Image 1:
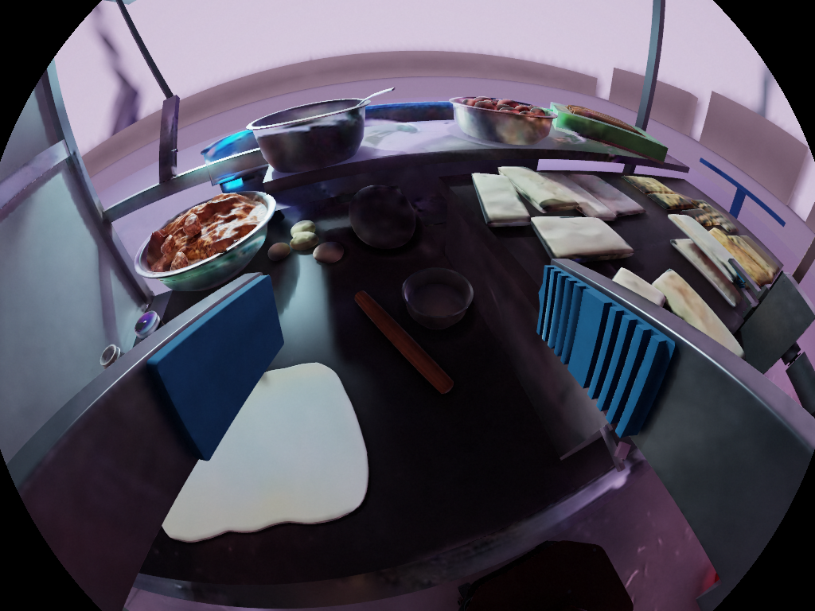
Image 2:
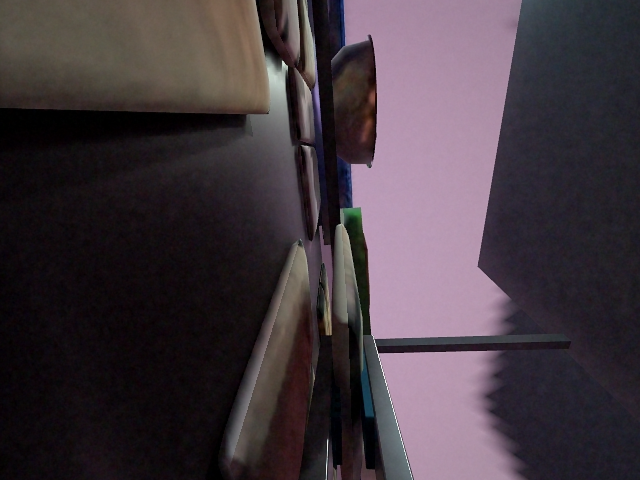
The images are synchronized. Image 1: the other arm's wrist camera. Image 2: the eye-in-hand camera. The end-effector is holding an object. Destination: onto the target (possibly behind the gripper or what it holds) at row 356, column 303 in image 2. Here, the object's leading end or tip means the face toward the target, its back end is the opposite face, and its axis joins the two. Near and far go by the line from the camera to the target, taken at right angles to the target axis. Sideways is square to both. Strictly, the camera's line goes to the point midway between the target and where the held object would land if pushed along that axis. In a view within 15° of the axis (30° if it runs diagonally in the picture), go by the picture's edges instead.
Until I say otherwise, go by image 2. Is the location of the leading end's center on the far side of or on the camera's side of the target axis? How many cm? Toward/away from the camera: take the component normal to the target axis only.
Hard to tell from this view: probably between 0.10 cm to the far side and 1.30 cm to the far side. I'd look again from closer, or from another side.

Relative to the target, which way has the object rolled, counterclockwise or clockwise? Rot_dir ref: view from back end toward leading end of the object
Clockwise

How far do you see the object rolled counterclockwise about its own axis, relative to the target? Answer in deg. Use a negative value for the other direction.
-6

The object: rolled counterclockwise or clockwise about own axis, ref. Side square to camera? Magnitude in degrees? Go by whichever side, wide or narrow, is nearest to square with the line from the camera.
32° counterclockwise

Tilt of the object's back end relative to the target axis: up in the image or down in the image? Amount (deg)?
1° down
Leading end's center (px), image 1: (707, 247)
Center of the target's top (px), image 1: (714, 264)
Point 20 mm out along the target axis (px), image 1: (719, 256)
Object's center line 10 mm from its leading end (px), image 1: (710, 242)
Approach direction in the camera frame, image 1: [0.03, 0.68, 0.73]
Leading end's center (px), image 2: (335, 309)
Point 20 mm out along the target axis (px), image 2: (333, 356)
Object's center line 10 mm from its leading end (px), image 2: (349, 308)
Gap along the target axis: 2.28 cm
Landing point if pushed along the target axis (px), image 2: (303, 310)
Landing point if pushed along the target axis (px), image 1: (702, 257)
